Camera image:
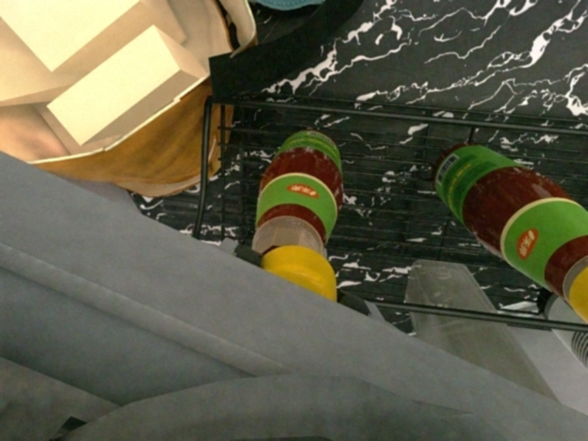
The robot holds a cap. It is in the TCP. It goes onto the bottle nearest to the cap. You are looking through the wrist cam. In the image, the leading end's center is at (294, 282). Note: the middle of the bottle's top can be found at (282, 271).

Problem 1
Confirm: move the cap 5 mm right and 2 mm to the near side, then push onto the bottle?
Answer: No. That move goes the wrong way. Move the cap 5 mm left and 2 mm to the near side. Then guide it straight on.
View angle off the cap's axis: 32°
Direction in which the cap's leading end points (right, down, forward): [0.10, -0.37, 0.93]
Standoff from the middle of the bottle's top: 3 mm
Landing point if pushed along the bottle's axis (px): (295, 278)
